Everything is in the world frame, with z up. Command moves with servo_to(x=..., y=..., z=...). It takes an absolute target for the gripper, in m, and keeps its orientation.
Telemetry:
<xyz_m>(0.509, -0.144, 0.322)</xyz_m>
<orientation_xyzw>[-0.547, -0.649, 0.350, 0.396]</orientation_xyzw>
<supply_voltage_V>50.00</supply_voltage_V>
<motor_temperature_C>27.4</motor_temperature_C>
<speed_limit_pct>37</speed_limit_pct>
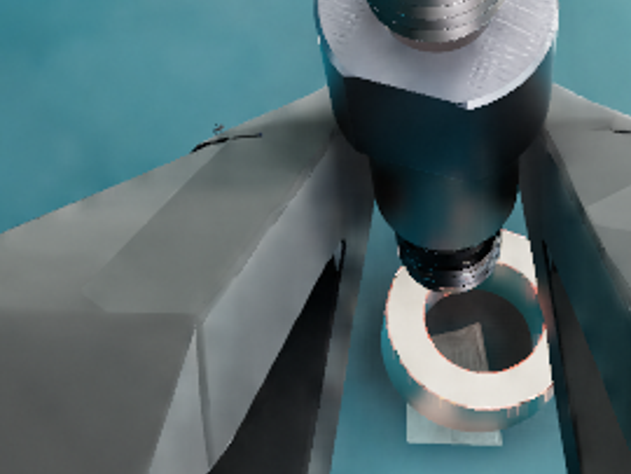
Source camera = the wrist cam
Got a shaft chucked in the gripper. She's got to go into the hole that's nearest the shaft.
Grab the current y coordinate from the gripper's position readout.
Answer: -0.144

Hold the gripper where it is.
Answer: servo_to(x=0.509, y=-0.144, z=0.322)
